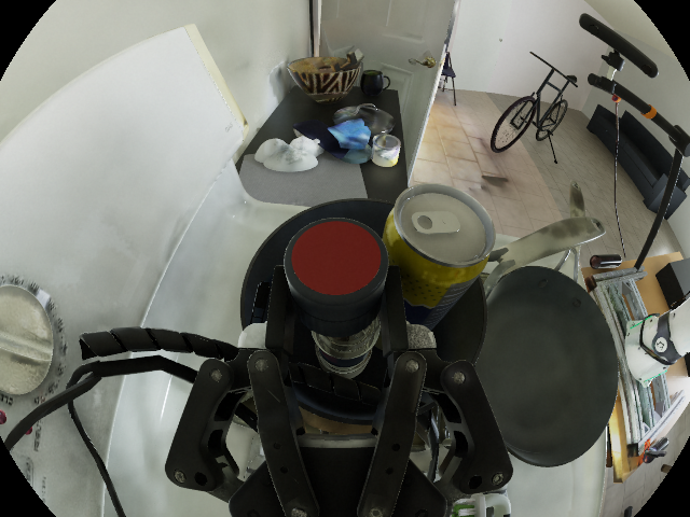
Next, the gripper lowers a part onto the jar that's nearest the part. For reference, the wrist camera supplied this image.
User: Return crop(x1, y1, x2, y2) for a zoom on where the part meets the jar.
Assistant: crop(250, 230, 380, 360)
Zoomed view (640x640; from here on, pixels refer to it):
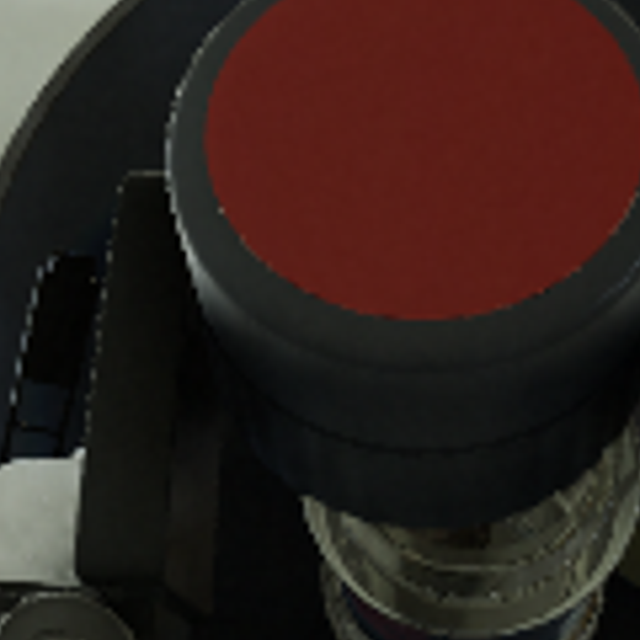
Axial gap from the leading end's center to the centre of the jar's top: 18.3 mm
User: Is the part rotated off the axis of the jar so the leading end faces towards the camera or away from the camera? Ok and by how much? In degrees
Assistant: 0 degrees
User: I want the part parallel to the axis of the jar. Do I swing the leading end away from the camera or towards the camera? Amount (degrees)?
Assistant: 0 degrees
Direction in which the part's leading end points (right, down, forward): [-0.01, 0.56, 0.83]
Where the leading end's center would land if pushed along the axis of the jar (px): (431, 389)
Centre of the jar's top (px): (475, 426)
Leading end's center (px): (430, 317)
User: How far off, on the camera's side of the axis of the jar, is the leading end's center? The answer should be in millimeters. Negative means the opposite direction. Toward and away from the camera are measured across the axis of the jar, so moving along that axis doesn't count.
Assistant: -4.3
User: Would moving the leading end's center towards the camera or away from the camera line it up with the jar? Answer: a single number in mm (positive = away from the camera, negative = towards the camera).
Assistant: -4.3
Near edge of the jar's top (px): (473, 573)
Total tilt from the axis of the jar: 1 degree
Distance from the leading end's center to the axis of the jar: 6.5 mm
